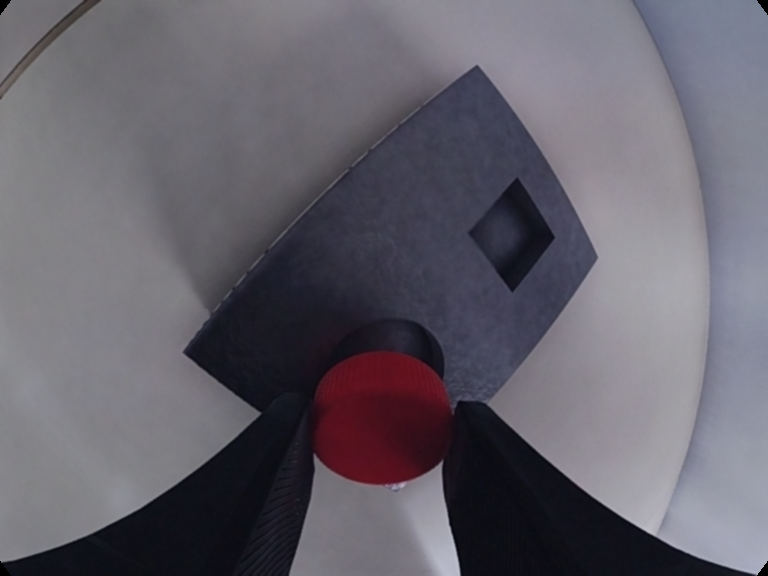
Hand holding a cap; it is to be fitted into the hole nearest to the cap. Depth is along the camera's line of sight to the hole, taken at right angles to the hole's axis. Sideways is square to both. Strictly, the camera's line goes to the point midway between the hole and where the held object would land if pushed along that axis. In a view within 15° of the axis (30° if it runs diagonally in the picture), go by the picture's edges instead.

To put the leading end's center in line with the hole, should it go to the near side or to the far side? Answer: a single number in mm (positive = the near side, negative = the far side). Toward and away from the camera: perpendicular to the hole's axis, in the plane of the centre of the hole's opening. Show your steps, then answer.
Leading end at [381, 408], hole at [386, 379]
Gap along the axis ≈ 6.2 mm
Pushed straight in, it lands at [373, 395]
Its miss has a component of 6.9 px to the far side
Scale that way ≈ 3.46 px/mm
Offset = 6.9 / 3.46 = 2.0 mm
Answer: 2.0
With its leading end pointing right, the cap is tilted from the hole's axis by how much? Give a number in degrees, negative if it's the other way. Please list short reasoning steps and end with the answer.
Leading end at [381, 408]
10 mm back along its center line: [381, 438]
If it were straight, that would be at [395, 433]
The difference has a component of 14.6 px left
At about 4.96 px/mm, that's 14.6 / 4.96 = 2.9 mm
Its tail end leans asin(2.9 / 10) = 17° that way, so its leading end points right
Answer: 17
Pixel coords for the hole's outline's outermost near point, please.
[356, 328]
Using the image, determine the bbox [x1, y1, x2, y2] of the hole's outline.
[322, 317, 444, 431]
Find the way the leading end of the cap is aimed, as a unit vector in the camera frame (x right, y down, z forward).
[-0.02, -0.31, 0.95]
